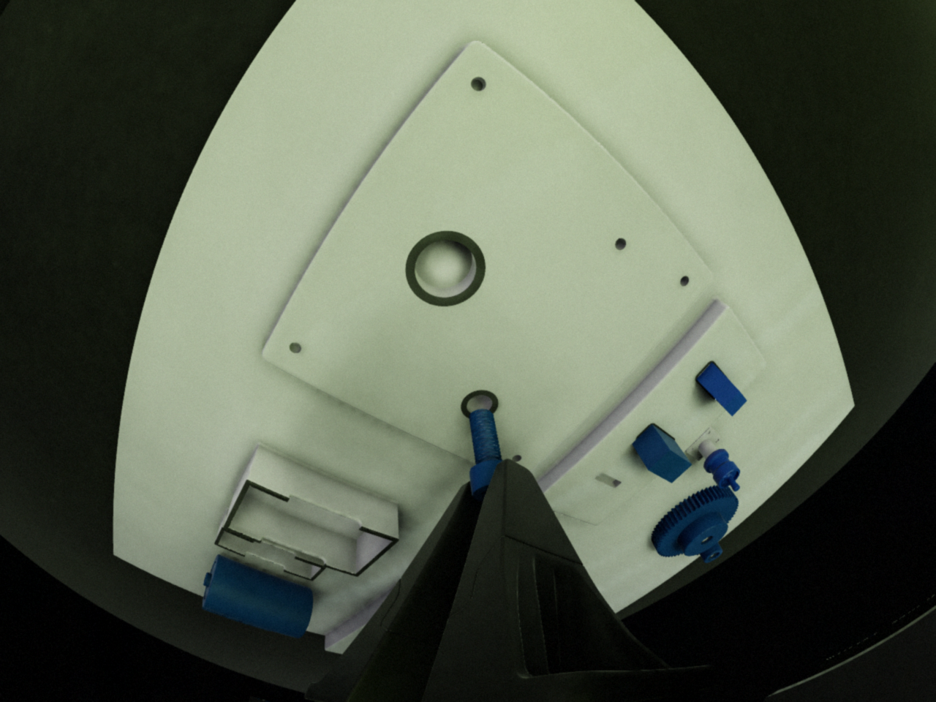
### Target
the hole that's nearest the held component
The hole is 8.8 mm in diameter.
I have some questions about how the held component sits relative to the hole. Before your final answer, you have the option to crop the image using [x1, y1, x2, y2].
[410, 370, 550, 510]
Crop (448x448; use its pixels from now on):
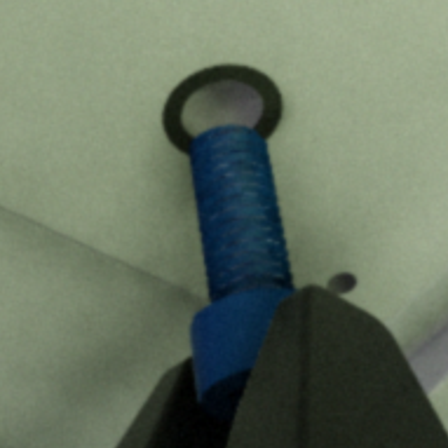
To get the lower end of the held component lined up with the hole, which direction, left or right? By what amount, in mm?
Right, 0.4 mm
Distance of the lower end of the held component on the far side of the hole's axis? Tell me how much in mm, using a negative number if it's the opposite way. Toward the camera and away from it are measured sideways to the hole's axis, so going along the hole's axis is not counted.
0.3
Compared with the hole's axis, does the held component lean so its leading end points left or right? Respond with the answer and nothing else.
Right
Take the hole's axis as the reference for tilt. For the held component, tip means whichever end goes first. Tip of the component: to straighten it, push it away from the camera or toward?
Away
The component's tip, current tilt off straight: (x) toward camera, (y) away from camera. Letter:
x
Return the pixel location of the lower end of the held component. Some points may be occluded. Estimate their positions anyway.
[227, 147]
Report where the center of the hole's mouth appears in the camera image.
[222, 113]
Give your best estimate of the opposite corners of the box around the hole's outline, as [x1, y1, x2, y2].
[181, 80, 263, 146]
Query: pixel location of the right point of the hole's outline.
[263, 102]
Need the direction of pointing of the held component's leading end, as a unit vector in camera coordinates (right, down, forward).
[-0.11, -0.70, 0.71]
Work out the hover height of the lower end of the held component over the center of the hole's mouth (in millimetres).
5.2 mm
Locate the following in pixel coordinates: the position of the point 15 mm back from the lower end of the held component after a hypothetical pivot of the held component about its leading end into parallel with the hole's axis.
[254, 248]
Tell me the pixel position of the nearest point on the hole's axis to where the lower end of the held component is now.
[231, 144]
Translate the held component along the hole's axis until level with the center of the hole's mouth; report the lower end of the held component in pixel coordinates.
[219, 116]
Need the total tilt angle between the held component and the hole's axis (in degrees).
13.9°
